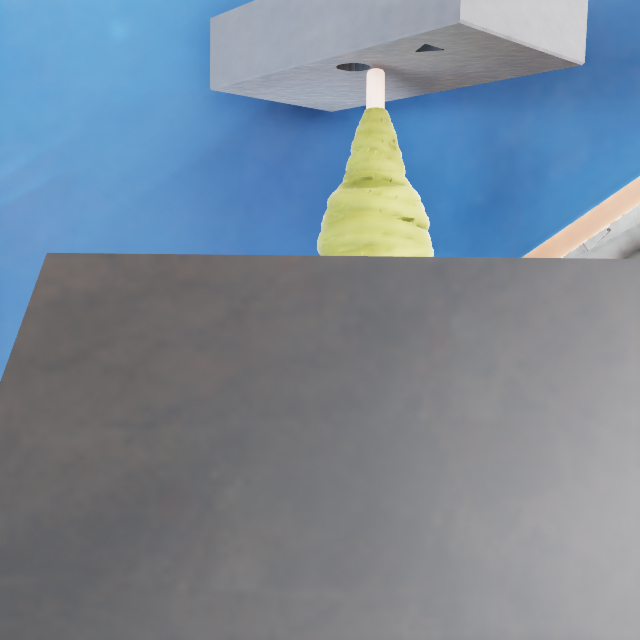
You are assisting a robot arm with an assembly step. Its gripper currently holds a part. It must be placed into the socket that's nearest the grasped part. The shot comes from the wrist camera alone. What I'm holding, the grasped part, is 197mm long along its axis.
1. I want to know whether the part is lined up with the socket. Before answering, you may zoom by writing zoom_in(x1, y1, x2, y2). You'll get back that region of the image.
zoom_in(320, 30, 490, 200)
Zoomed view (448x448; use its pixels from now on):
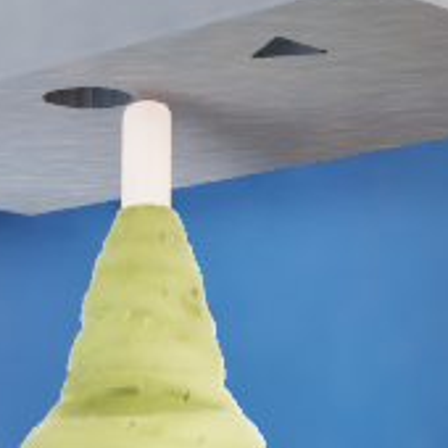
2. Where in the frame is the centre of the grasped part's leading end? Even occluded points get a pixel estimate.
(147, 108)
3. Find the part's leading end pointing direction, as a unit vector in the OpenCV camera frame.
[0.02, -1.00, 0.07]
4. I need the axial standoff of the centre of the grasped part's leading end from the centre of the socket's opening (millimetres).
1
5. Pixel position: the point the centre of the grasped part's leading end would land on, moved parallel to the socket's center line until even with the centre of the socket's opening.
(147, 93)
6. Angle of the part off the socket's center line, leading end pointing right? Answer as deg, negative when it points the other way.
-1
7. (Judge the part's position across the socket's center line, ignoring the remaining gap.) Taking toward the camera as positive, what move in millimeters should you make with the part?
-2 mm
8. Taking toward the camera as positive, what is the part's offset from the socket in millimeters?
2 mm
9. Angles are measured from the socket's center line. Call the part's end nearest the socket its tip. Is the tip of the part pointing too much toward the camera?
No
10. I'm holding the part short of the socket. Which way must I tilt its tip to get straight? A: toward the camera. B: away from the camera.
A
